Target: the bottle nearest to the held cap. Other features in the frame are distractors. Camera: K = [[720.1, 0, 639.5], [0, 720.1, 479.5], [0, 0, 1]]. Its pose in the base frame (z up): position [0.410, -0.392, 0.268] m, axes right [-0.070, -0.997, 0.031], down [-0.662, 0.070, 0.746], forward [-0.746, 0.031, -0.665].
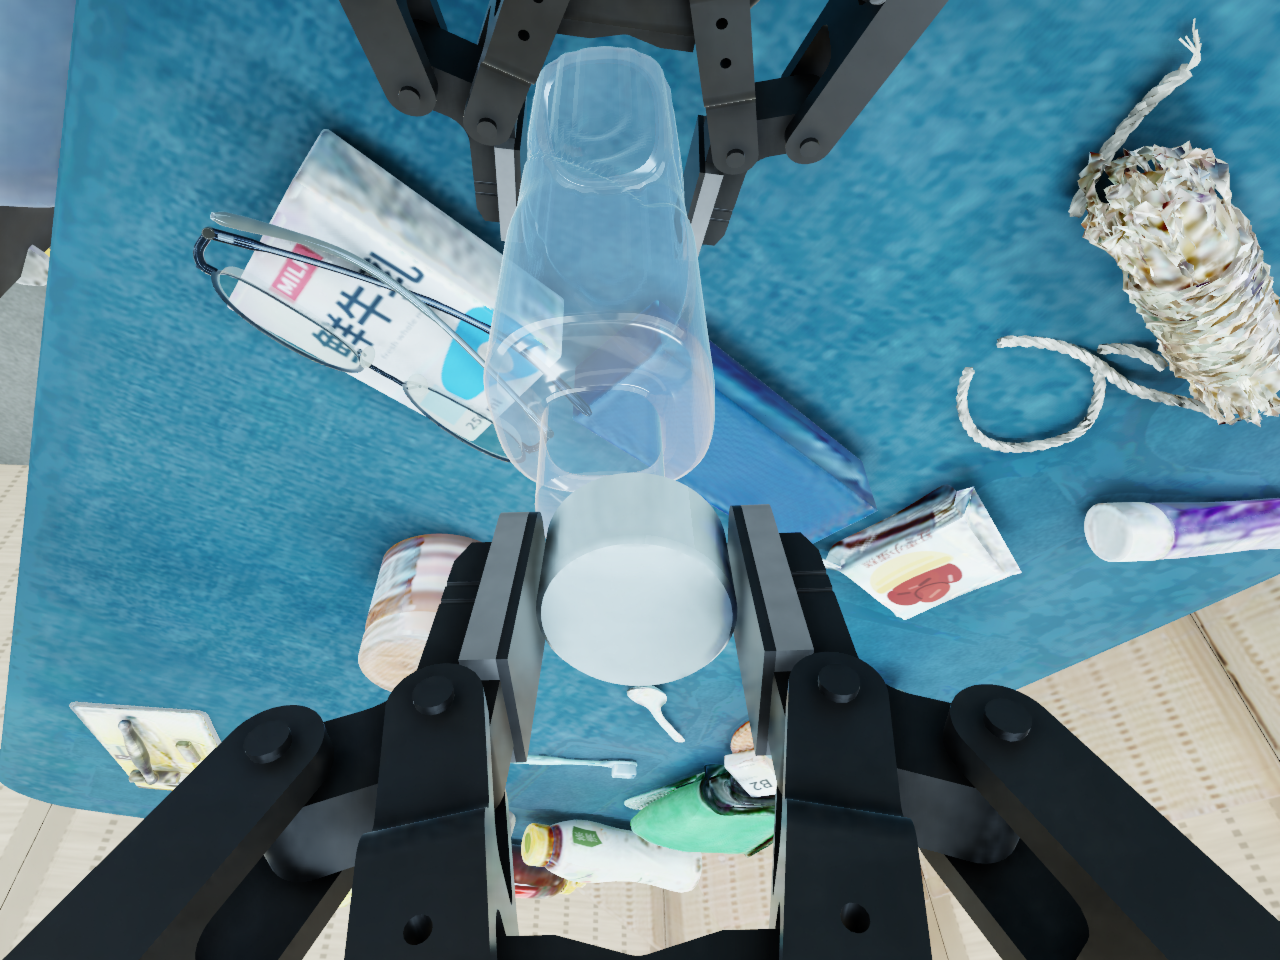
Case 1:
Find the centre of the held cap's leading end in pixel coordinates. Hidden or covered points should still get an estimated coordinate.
[636, 549]

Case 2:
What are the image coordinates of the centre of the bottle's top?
[602, 517]

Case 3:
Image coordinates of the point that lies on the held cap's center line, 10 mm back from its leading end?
[636, 586]

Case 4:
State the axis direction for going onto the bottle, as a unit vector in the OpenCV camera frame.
[-0.03, -0.75, 0.67]

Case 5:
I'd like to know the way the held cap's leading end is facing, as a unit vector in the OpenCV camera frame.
[0.00, -0.56, 0.83]

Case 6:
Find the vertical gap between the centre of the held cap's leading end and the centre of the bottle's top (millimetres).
7.6

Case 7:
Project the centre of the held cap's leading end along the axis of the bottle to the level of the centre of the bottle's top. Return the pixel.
[635, 517]

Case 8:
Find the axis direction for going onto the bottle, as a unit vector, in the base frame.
[0.00, 0.00, -1.00]

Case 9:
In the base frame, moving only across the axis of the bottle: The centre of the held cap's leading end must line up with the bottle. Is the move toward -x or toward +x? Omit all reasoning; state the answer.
+x

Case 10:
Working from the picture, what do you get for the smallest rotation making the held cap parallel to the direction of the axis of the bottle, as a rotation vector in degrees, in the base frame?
[1, -14, 0]

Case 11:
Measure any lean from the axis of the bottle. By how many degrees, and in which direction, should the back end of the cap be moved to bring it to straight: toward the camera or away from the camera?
14°, away from the camera

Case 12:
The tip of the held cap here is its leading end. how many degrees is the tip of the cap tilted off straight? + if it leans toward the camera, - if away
-14°

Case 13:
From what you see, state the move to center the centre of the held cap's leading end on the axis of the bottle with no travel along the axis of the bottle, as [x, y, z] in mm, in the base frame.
[0.8, 6.3, 0.0]

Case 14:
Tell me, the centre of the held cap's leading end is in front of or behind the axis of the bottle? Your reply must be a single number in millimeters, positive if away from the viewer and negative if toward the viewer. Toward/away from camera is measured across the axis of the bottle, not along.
+0.3

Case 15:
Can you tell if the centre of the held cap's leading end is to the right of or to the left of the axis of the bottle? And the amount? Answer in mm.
6.3 mm right
